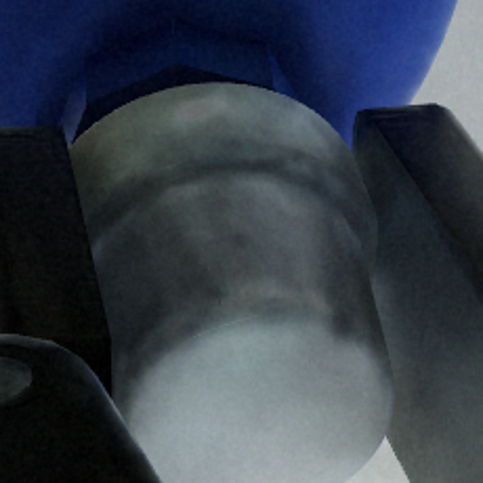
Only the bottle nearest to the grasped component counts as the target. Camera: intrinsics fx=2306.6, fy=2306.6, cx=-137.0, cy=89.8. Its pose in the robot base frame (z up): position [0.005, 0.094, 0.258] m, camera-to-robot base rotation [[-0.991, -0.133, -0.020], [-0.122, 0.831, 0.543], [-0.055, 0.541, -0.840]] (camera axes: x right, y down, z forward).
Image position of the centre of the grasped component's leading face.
[198, 215]
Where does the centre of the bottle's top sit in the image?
[185, 174]
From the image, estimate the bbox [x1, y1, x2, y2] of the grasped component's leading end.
[36, 77, 361, 342]
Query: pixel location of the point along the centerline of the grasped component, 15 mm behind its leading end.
[235, 338]
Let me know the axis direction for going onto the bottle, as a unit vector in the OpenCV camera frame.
[0.06, -0.54, 0.84]
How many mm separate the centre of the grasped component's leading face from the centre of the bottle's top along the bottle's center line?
3.3 mm
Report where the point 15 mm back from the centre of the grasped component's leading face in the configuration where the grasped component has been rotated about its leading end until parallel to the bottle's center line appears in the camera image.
[212, 340]
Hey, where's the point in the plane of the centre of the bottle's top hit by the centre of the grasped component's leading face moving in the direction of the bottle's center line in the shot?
[195, 189]
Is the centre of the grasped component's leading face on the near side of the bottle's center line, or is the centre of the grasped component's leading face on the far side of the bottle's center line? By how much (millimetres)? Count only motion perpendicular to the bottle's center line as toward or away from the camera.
1.5 mm to the far side
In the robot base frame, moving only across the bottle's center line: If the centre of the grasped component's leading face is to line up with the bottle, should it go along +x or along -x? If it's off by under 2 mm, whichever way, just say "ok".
ok
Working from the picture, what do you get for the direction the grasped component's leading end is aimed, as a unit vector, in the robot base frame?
[0.10, 0.02, -0.99]
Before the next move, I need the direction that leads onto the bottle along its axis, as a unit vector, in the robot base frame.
[0.00, 0.00, -1.00]
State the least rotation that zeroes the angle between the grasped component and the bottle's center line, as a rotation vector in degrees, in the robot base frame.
[-1, 6, 0]
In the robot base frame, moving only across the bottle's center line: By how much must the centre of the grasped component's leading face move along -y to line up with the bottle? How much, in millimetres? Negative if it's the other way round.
1.3
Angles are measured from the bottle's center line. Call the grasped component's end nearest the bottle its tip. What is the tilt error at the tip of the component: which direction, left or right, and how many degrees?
Left, 6°
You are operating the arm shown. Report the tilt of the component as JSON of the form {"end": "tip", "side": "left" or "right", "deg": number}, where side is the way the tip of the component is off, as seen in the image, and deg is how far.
{"end": "tip", "side": "left", "deg": 6}
